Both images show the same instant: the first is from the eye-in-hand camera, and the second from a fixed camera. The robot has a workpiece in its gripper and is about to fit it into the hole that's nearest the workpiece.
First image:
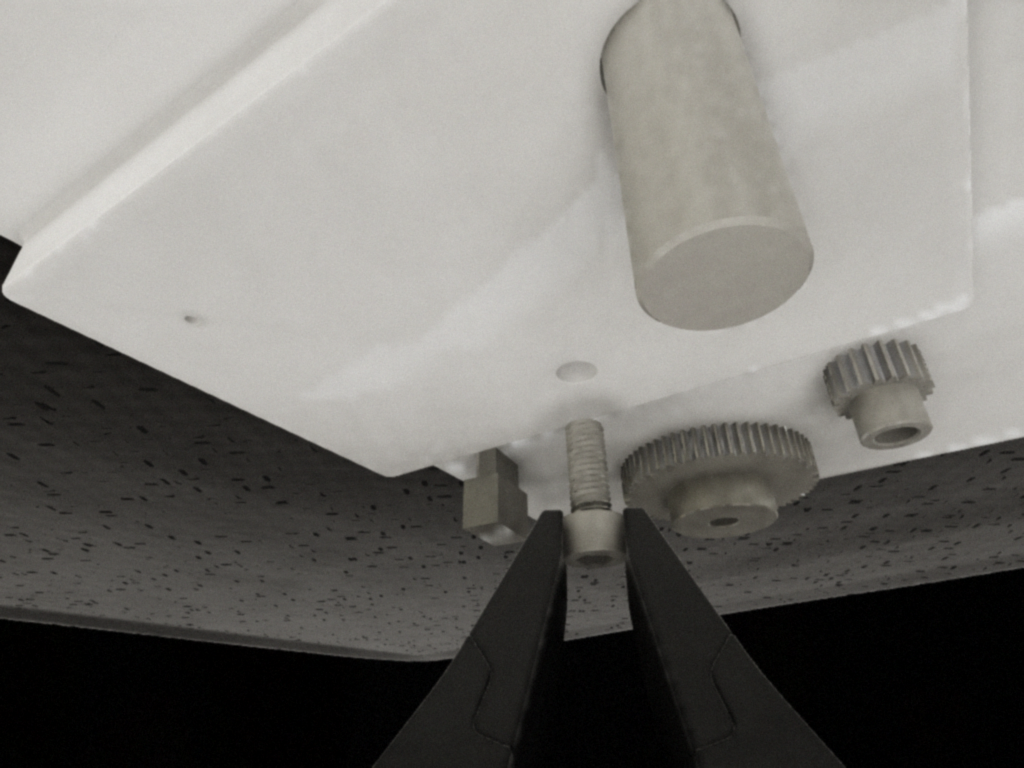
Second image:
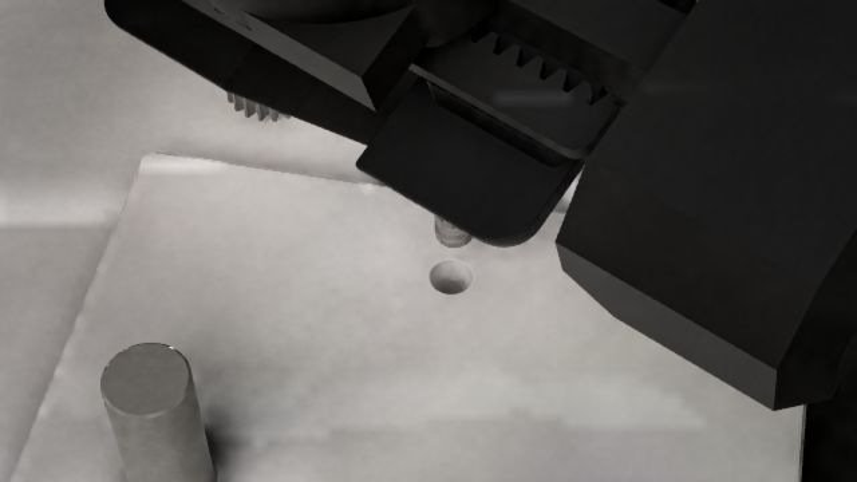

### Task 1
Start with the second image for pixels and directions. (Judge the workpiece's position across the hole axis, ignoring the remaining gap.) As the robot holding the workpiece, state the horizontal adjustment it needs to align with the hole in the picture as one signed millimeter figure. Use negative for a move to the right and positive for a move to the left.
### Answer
+1 mm
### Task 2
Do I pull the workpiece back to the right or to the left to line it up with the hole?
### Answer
left
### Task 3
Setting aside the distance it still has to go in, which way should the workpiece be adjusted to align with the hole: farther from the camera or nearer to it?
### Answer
Nearer
